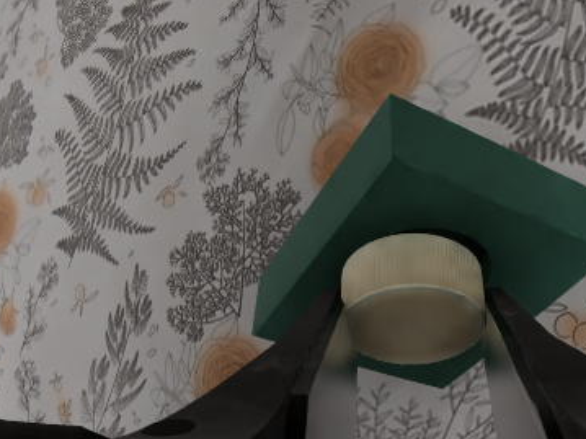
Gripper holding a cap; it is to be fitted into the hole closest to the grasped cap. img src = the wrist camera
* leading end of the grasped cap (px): (411, 278)
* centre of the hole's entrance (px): (423, 273)
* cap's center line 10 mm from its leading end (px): (413, 316)
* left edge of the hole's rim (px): (355, 277)
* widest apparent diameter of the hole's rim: 136 px
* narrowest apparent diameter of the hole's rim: 84 px
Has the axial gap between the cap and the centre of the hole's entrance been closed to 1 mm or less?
no
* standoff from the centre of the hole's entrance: 0.0046 m
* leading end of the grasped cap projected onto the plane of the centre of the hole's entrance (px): (411, 262)
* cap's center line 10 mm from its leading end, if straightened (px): (413, 316)
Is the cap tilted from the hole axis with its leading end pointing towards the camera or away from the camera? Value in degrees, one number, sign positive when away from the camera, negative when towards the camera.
0
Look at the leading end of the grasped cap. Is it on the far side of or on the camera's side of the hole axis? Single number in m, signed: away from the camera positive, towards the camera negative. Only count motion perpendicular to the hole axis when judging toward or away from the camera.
-0.0043
